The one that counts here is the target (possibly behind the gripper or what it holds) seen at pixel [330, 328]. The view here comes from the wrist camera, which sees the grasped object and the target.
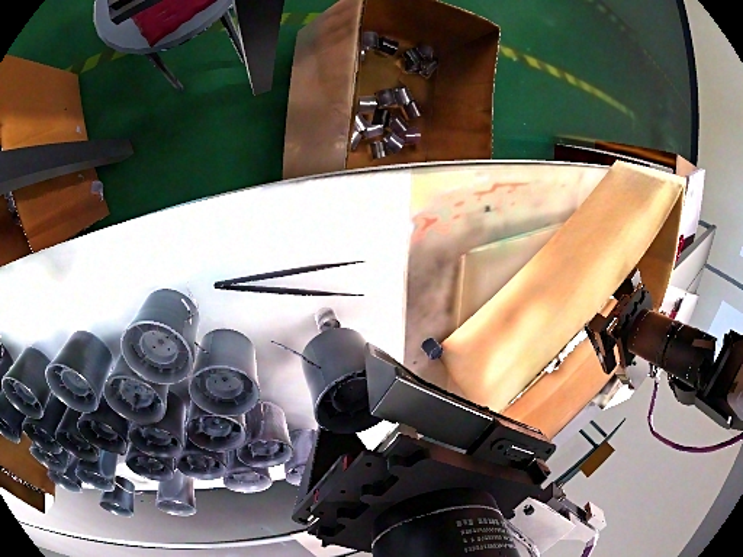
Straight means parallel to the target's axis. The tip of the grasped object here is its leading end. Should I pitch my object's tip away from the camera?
No.
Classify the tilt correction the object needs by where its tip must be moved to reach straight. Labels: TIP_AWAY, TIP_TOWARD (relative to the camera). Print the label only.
TIP_TOWARD
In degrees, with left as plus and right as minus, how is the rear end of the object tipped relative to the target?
-4°
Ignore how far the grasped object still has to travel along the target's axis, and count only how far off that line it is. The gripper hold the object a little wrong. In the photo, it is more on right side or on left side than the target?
Left side
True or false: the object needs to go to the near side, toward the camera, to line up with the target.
True
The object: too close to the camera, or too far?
Too far
